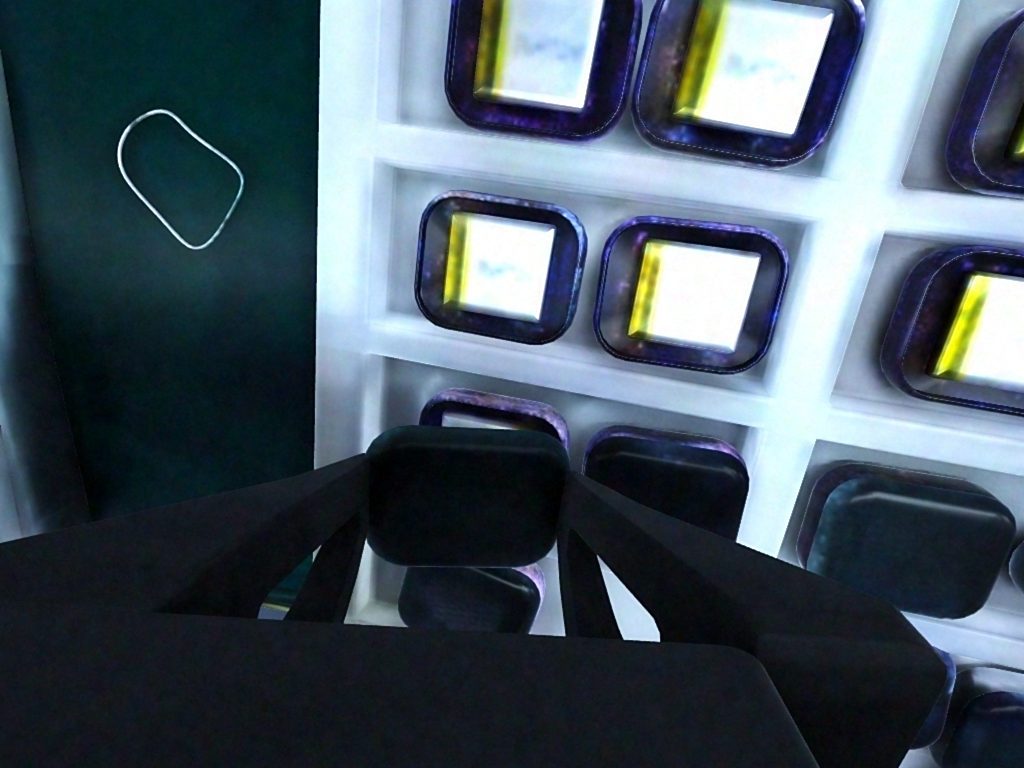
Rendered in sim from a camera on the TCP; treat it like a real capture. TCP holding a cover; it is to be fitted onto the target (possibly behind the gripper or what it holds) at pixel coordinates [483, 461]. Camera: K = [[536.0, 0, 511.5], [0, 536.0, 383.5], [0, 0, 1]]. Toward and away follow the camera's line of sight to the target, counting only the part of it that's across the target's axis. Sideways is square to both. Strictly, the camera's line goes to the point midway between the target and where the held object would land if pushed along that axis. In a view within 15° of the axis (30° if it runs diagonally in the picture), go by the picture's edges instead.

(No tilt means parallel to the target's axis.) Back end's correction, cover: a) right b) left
b

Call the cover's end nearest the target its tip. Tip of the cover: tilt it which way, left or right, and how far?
19.1° to the right

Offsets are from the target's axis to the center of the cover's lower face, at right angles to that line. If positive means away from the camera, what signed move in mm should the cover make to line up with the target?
+10.0 mm

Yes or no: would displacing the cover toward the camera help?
No

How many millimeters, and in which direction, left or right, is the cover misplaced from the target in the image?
1.2 mm, right

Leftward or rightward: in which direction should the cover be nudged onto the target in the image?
Leftward
